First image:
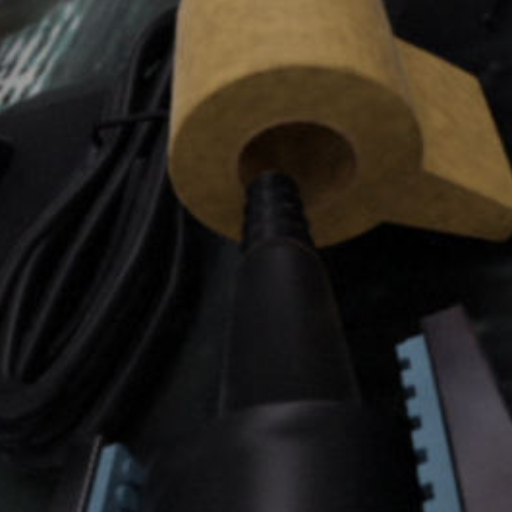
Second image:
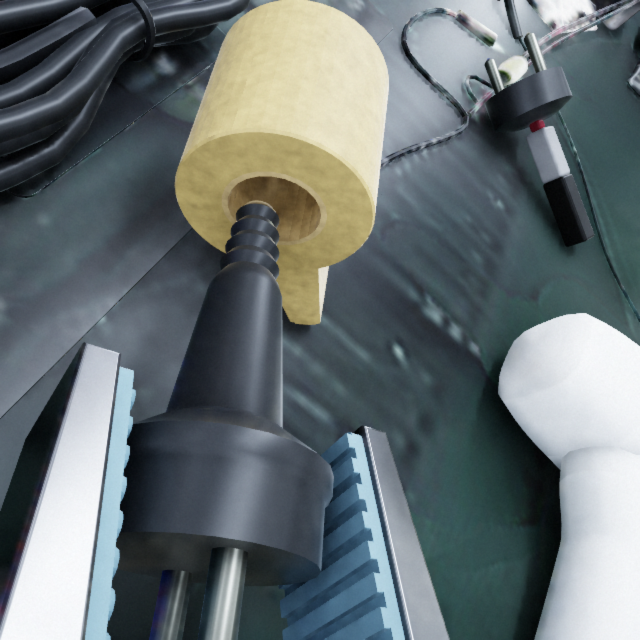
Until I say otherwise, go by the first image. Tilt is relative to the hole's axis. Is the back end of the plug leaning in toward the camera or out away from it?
toward

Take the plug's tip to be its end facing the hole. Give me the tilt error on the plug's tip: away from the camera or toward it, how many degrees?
Away from the camera, 4°

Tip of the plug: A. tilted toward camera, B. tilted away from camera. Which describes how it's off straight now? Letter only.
B

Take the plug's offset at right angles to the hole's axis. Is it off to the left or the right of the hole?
left

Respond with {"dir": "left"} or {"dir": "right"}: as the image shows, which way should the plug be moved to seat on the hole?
{"dir": "right"}
